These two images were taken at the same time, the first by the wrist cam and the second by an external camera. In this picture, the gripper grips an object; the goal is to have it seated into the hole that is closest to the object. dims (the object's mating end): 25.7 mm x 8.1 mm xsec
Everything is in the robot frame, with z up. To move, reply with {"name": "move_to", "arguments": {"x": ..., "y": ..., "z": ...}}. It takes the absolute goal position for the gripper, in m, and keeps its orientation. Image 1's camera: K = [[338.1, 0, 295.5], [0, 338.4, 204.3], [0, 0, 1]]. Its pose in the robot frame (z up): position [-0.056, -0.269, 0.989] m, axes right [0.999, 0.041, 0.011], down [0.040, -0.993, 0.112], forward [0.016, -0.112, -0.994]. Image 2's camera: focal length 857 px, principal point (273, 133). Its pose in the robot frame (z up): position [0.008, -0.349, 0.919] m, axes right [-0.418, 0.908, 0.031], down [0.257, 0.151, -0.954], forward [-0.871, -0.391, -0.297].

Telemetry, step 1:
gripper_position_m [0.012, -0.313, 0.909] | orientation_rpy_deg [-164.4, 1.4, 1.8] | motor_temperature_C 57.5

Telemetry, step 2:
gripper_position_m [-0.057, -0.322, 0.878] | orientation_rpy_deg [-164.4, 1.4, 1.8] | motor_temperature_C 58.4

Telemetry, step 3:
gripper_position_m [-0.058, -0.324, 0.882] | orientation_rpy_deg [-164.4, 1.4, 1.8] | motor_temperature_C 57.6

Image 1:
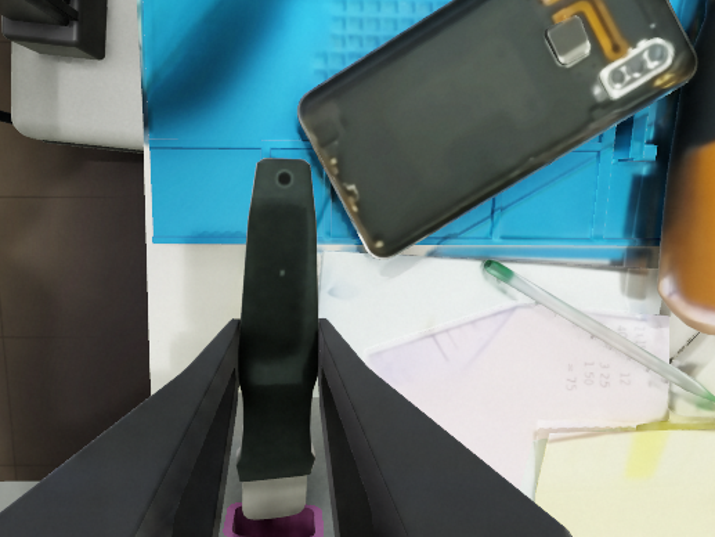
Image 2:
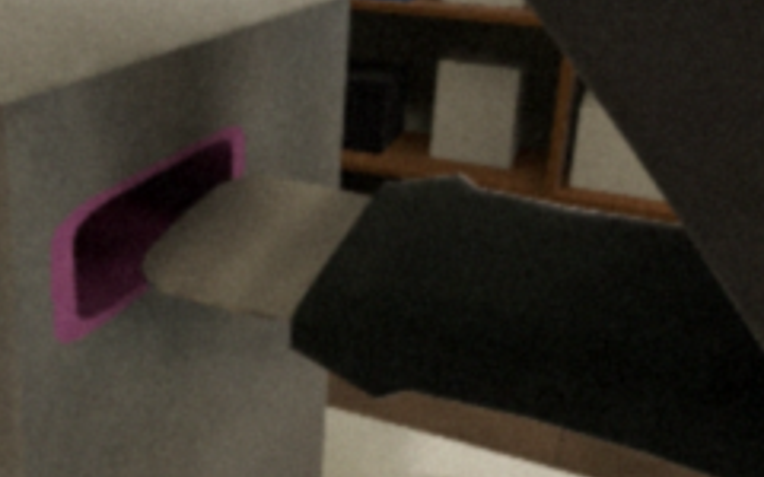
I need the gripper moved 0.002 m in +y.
{"name": "move_to", "arguments": {"x": -0.058, "y": -0.322, "z": 0.882}}
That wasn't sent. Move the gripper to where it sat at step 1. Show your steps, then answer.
Now at [-0.058, -0.324, 0.882]
Move by [0.070, 0.011, 0.027]
x: -0.058 + 0.070 = 0.012
y: -0.324 + 0.011 = -0.313
z: 0.882 + 0.027 = 0.909
=> {"name": "move_to", "arguments": {"x": 0.012, "y": -0.313, "z": 0.909}}
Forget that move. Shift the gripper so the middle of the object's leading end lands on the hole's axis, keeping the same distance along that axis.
{"name": "move_to", "arguments": {"x": -0.058, "y": -0.324, "z": 0.882}}
